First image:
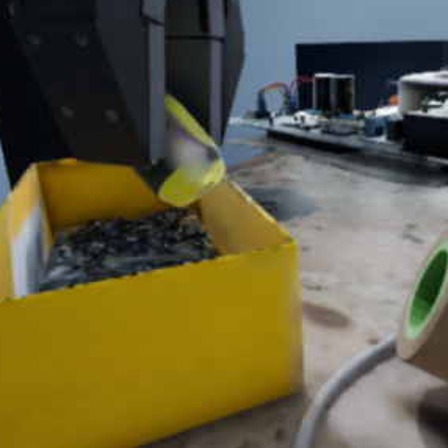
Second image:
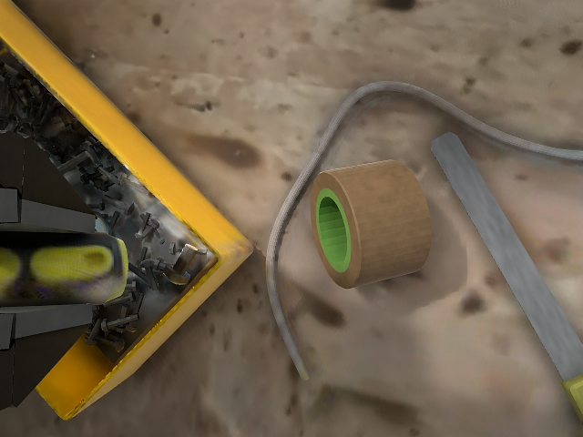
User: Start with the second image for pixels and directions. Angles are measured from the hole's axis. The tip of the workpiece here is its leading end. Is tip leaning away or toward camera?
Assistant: away
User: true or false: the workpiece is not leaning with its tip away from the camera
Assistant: false
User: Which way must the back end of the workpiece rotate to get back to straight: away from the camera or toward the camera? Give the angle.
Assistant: Away from the camera, 20.1°
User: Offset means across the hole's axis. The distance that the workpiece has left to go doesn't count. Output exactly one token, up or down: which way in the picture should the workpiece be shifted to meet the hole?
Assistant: down
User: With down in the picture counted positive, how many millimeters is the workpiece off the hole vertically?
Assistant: -2.2 mm
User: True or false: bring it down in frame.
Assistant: True
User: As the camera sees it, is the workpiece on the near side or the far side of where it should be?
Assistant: the far side
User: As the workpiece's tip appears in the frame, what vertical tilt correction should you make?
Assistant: Tip tilted up
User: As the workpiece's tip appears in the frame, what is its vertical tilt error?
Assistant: Tip tilted down
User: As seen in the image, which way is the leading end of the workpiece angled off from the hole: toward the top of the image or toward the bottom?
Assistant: bottom
